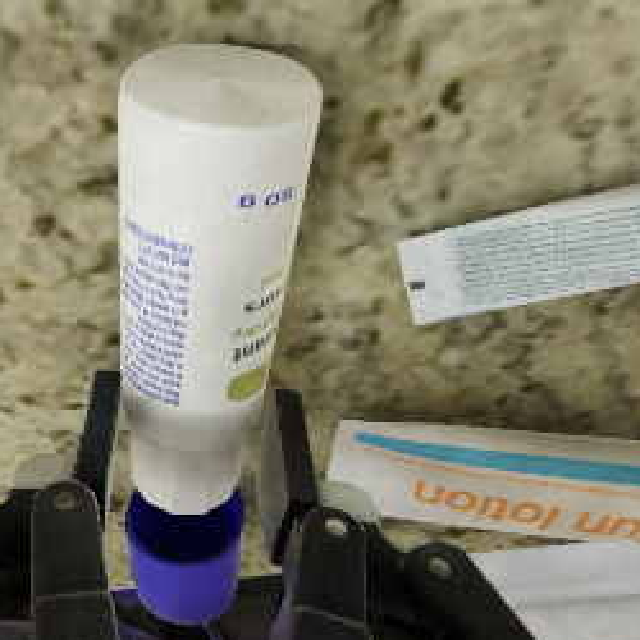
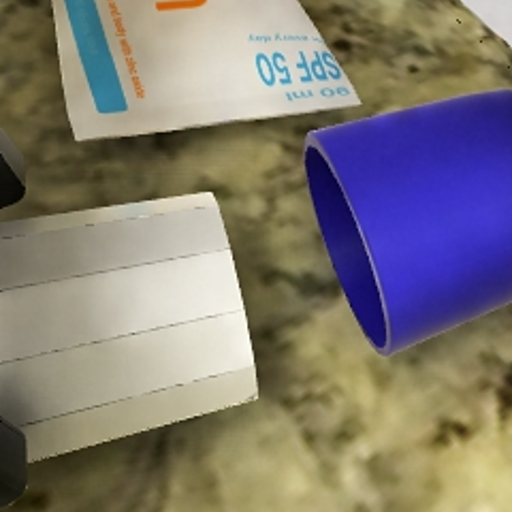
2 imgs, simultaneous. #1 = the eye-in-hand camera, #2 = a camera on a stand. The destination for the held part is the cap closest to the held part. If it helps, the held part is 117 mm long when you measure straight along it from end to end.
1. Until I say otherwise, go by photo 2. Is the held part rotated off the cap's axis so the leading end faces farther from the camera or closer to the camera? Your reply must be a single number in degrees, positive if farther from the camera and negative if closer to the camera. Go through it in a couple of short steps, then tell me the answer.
If it were straight, the held part would be seen about 89° from end-on
It's seen about 87° from end-on
Its rear end leans 89 - 87 = 2° closer to the camera, so its leading end points farther from the camera
=> 2
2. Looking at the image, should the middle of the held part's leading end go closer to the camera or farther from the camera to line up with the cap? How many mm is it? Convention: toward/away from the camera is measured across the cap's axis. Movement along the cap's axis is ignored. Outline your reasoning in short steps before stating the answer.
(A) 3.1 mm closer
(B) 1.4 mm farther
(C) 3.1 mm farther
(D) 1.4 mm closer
Photo 2: leading end at [234, 297], cap at [344, 248]
Photo 1: leading end at [185, 465], cap at [185, 512]
Let g be the gap along the axis, d the offset away from photo 2's camera, and s the offset downward in photo 2
s ≈ 1.7 mm
In photo 2 it looks 17.8 mm out along the axis: 0.99 g + 0.16 d = 17.8
In photo 1 it looks 0.4 mm across the axis (right is positive): 0.58 d - 0.81 s = 0.4
Solving: g = 17.5 mm, d = 3.1 mm
=> A
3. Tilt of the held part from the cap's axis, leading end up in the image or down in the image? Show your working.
Leading end at [234, 297]
20 mm back along its center line: [81, 330]
If it were straight, that would be at [87, 346]
The difference has a component of 17.4 px up in the image
At about 7.13 px/mm, that's 17.4 / 7.13 = 2.4 mm
Its rear end leans asin(2.4 / 20) = 7° that way, so its leading end points down in the image
=> down
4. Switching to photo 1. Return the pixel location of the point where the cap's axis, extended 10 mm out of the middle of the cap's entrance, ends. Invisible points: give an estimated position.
[184, 491]
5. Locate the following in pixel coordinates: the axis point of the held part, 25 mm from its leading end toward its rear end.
[190, 412]
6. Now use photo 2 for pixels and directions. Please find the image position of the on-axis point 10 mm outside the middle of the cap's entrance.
[281, 269]
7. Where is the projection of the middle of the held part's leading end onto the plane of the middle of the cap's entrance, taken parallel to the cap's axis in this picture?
[345, 259]
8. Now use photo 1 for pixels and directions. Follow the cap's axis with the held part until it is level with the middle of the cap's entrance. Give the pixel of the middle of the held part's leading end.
[186, 503]
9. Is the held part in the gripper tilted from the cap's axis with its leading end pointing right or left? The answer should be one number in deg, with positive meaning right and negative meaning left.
-4
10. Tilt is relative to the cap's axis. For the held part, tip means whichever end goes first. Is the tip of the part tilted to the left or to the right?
The tip is tilted to the left.
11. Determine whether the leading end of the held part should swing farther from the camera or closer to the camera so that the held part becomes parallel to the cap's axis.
closer
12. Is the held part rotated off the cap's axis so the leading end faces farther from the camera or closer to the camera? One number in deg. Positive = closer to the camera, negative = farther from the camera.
-6
